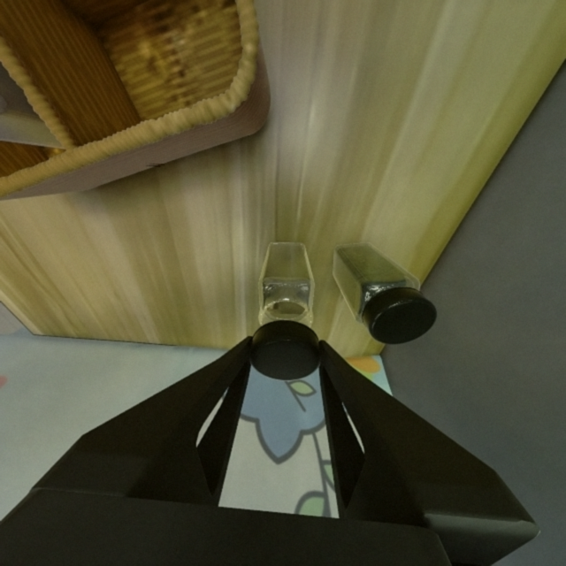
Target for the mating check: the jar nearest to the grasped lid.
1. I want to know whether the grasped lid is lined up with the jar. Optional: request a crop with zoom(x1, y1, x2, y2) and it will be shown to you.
zoom(210, 270, 330, 390)
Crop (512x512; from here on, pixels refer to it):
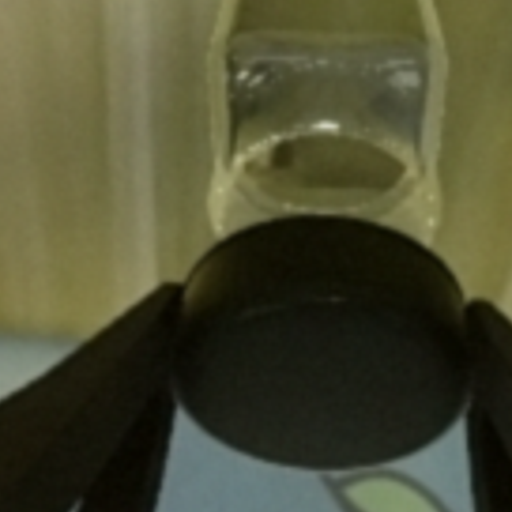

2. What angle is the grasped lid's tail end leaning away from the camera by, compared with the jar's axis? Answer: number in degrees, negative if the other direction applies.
+1

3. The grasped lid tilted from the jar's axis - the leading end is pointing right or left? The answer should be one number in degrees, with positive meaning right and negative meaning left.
+1

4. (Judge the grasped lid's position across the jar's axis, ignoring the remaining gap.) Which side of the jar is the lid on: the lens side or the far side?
the far side

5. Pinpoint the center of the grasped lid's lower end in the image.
[322, 314]

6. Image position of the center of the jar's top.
[324, 215]

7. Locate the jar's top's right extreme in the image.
[443, 217]

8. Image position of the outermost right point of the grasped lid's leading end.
[464, 319]

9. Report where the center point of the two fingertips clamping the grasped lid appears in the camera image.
[323, 322]

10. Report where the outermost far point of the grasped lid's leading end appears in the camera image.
[321, 397]

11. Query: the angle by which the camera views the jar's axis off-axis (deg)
44

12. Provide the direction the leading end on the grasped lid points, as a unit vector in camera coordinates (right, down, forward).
[0.04, -0.54, 0.84]

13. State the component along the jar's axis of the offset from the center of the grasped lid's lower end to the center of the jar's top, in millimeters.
11.2

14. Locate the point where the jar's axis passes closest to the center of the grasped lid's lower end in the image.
[324, 269]

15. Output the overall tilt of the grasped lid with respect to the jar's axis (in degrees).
2
